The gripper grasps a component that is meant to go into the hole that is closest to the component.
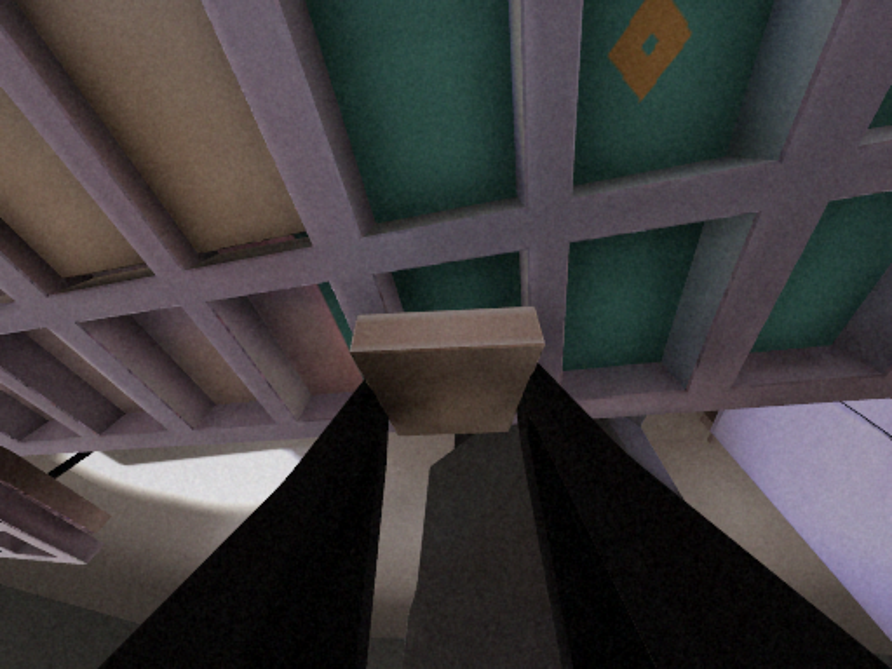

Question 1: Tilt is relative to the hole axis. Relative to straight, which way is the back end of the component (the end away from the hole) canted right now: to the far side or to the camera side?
Far side
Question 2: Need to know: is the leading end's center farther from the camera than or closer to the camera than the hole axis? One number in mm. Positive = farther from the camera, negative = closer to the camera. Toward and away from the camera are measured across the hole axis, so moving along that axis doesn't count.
0.0
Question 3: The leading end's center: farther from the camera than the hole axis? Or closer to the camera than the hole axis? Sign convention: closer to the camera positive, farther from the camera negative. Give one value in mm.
0.0
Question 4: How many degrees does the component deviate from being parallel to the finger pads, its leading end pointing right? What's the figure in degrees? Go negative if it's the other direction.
0
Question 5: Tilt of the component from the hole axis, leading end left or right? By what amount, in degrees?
Left, 5 degrees
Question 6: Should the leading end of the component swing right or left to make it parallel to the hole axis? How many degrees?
Right, 5 degrees
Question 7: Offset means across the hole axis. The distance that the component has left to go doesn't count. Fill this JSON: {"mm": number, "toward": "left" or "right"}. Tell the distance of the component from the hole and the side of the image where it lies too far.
{"mm": 4.0, "toward": "left"}
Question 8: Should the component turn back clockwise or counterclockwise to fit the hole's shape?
counterclockwise
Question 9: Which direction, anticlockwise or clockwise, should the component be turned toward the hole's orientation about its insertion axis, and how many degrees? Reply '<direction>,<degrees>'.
anticlockwise,8
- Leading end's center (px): [449, 370]
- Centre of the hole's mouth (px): [463, 347]
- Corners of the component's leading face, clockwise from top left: [356, 313], [534, 305], [504, 404], [400, 408]
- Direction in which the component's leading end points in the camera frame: [-0.02, -0.80, 0.59]
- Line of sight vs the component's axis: 61 degrees
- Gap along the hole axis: 10.7 mm
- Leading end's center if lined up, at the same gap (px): [463, 370]
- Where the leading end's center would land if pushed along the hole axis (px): [451, 347]
